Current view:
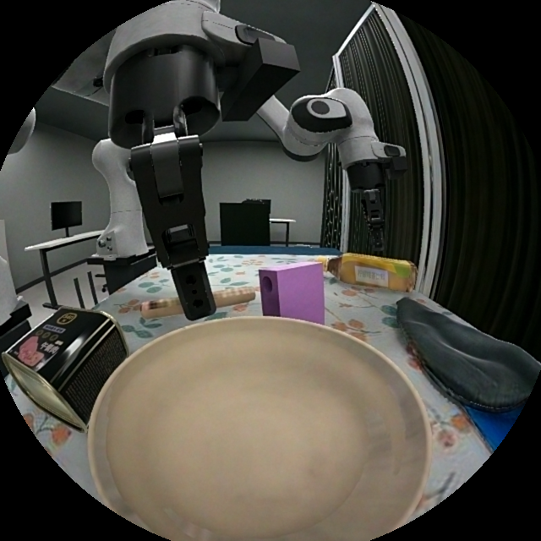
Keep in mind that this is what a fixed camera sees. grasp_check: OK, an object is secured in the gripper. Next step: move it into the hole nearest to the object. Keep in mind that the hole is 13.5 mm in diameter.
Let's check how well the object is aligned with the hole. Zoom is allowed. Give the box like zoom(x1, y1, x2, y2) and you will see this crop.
zoom(200, 250, 300, 350)
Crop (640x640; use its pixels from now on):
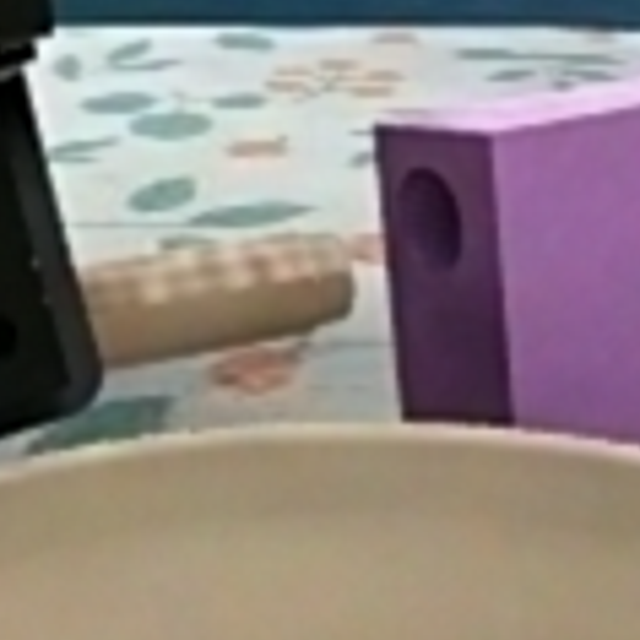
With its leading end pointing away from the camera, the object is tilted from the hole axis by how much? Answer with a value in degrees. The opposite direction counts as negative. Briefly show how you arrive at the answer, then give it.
If it were straight, the object would be seen about 61° from end-on
It's seen about 71° from end-on
Its rear end leans 71 - 61 = 10° away from the camera, so its leading end points towards the camera
=> -10
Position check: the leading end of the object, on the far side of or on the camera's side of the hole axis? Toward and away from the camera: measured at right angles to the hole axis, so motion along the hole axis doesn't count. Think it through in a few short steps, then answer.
Leading end at [342, 274], hole at [428, 221]
Gap along the axis ≈ 9.0 mm
Pushed straight in, it lands at [403, 260]
Its miss has a component of 33.5 px away from the camera
Scale that way ≈ 4.4 px/mm
Offset = 33.5 / 4.4 = 7.6 mm
=> far side
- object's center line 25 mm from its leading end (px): [141, 310]
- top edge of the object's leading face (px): [333, 229]
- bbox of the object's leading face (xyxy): [325, 229, 359, 319]
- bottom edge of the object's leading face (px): [350, 319]
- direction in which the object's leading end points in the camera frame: [0.90, -0.13, 0.43]
